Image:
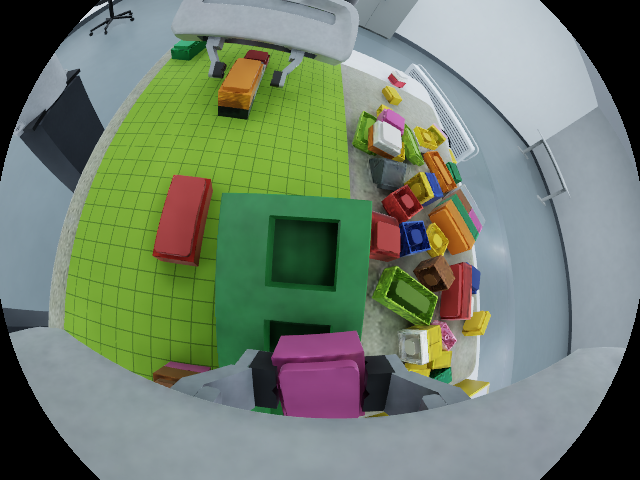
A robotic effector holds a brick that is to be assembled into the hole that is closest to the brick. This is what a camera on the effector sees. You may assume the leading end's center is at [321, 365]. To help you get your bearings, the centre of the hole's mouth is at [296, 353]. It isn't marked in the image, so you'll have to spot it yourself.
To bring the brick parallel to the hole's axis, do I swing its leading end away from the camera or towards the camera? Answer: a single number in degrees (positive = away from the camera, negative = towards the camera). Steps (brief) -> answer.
If it were straight, the brick would be seen about 30° from end-on
It's seen about 32° from end-on
Its rear end leans 32 - 30 = 2° away from the camera, so its leading end points towards the camera
Answer: 2
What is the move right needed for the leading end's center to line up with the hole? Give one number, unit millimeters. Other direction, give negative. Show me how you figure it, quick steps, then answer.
Leading end at [321, 365], hole at [296, 353]
Gap along the axis ≈ 11.0 mm
Pushed straight in, it lands at [321, 354]
Its miss has a component of 25.0 px right
Scale that way ≈ 2.09 px/mm
Offset = 25.0 / 2.09 = 12.0 mm
Answer: -12.0
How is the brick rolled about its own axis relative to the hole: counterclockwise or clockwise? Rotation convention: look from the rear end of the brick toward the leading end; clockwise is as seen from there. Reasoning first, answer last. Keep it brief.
Across its leading end, its midline runs from [285, 366] to [357, 362]
Matched to the hole, that would run from [285, 362] to [357, 366]
So it's rolled about 9° counterclockwise
Answer: Counterclockwise
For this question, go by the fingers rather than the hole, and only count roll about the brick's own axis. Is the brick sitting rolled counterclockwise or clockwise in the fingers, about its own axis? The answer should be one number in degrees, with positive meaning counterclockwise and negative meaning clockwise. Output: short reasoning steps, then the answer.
Across its leading end, its midline runs from [285, 366] to [357, 362]
Square in the fingers, that would run from [285, 363] to [357, 365]
So it's rolled about 7° counterclockwise
Answer: 7
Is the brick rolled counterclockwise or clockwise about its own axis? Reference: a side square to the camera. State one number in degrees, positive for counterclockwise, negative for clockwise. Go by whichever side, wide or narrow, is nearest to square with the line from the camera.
6
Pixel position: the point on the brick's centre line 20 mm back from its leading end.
[321, 393]
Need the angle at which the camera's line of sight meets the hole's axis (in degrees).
28°
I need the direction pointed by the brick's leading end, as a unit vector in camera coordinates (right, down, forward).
[0.01, 0.00, 1.00]
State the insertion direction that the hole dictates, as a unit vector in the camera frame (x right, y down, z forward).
[0.00, 0.03, 1.00]
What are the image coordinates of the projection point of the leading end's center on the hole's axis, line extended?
[294, 364]
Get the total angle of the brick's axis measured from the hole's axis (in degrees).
2°
